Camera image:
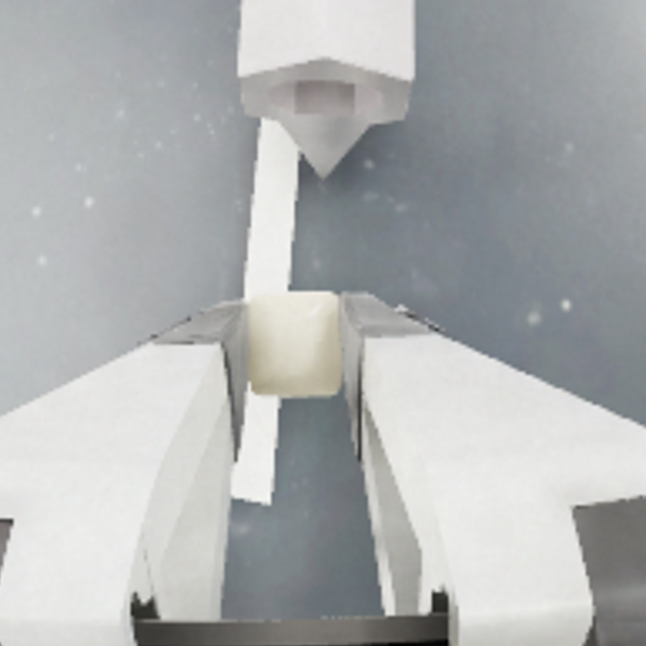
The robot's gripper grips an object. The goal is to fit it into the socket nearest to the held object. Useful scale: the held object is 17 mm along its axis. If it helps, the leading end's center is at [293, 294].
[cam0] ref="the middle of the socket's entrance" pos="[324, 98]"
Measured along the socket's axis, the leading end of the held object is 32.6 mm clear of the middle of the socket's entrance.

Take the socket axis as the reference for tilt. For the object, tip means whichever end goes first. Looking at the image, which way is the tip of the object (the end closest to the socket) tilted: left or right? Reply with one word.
left
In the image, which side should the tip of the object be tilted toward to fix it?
Right
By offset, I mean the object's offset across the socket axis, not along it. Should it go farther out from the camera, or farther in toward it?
Farther in toward the camera, 7.9 mm.
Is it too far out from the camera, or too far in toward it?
Too far out from the camera, 7.9 mm.
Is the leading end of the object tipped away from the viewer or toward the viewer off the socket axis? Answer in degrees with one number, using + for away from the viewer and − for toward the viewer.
-0.3
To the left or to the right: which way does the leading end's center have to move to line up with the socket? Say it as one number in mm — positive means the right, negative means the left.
4.1
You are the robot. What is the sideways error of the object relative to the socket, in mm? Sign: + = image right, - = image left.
-4.1 mm
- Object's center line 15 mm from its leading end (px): [295, 382]
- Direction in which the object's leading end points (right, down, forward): [-0.03, -0.97, 0.25]
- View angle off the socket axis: 66.5°
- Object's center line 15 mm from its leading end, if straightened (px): [289, 382]
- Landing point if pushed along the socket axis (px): [300, 115]
